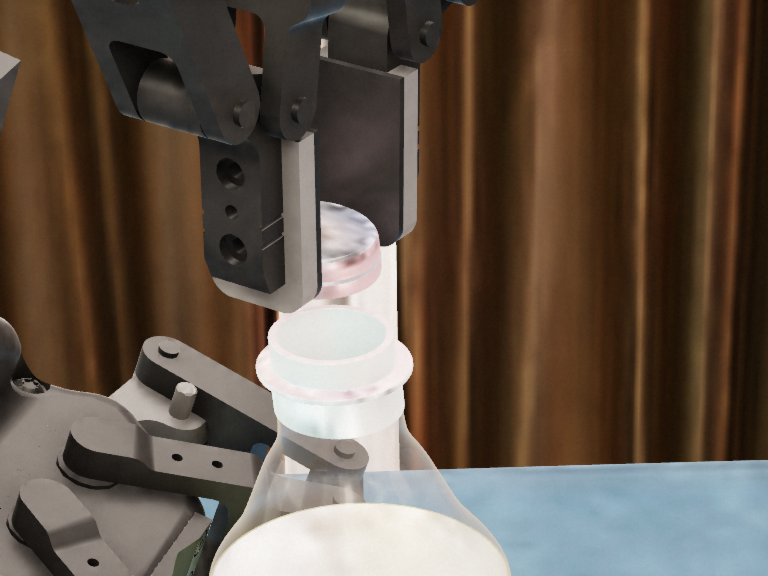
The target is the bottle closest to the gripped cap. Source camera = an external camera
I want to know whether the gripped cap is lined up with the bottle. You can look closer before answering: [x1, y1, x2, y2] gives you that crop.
[150, 110, 470, 430]
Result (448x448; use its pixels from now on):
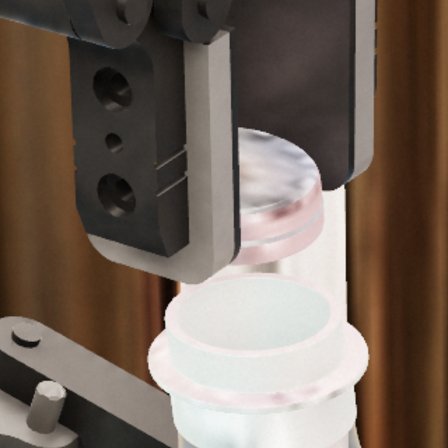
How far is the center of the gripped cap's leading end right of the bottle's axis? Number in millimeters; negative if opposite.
-3.5
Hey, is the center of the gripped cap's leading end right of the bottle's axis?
No
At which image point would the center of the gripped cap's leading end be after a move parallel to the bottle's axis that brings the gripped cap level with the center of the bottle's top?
(226, 257)
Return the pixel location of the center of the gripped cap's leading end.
(225, 217)
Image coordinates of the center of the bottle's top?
(253, 312)
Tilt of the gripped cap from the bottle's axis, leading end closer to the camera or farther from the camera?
Farther
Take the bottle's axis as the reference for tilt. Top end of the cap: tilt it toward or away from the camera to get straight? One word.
away
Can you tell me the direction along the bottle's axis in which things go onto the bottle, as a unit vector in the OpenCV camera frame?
[0.02, 0.88, 0.47]
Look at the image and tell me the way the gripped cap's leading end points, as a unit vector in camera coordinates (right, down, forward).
[-0.06, 0.87, 0.49]
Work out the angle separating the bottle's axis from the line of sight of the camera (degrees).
61.4
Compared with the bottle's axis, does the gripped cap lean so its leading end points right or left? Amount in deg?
4.2° left
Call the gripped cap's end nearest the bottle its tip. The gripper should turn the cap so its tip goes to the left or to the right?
So the tip goes to the right.
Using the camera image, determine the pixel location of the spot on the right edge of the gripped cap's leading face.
(324, 220)
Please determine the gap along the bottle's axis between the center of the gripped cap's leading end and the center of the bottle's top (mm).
6.4
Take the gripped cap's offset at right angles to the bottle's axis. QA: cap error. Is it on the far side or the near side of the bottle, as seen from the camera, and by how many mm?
Far side, 16.8 mm
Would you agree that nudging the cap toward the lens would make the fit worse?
No
